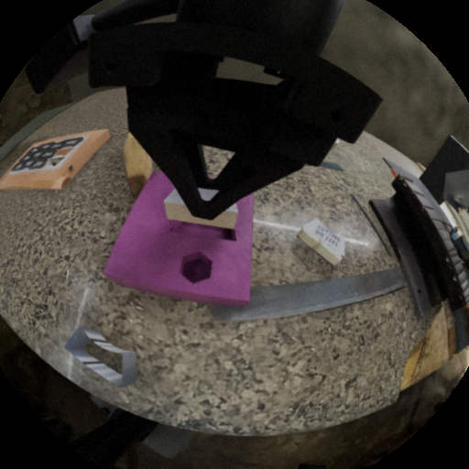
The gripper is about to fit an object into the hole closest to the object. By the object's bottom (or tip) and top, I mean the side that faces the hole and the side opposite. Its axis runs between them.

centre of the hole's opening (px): (205, 223)
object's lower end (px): (202, 213)
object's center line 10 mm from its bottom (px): (202, 203)
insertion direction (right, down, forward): [-0.14, 0.56, 0.82]
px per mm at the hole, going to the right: 1.3
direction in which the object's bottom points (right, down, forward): [-0.15, 0.56, 0.82]
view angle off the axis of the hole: 37 deg
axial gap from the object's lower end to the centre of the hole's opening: 12 mm
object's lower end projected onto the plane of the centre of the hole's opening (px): (202, 223)
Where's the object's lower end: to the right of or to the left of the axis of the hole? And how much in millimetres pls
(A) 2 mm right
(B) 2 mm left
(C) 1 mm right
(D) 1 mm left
B
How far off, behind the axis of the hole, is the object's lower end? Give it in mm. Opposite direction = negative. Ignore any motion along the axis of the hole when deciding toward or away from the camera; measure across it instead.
0
